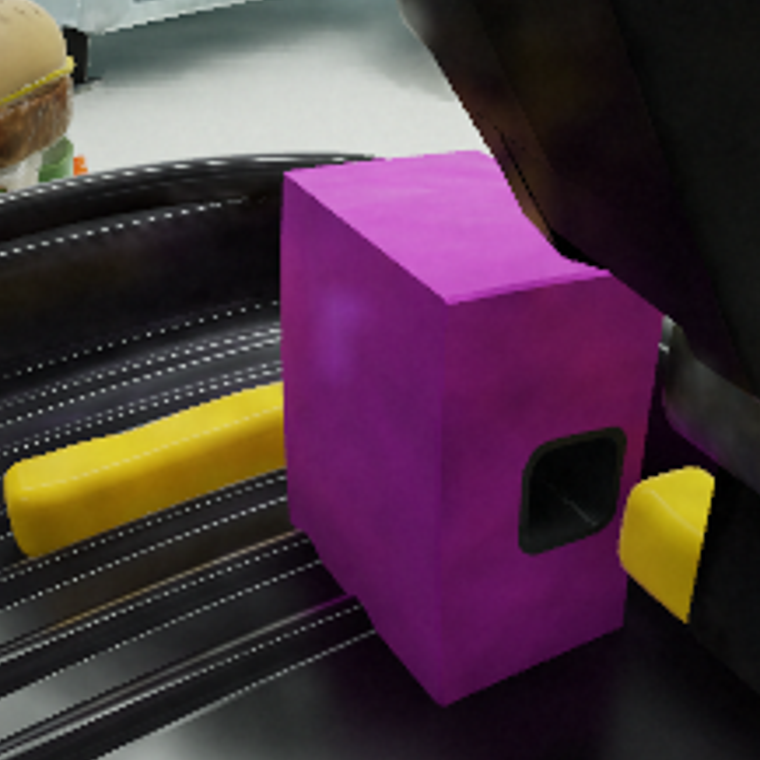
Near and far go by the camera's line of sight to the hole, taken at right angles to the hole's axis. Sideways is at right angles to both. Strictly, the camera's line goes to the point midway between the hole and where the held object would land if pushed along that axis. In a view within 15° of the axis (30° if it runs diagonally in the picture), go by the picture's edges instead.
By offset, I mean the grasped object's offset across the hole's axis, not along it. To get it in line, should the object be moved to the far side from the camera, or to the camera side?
To the camera side, 1.0 mm.
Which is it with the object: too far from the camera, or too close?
Too far from the camera, 1.0 mm.
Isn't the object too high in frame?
Yes
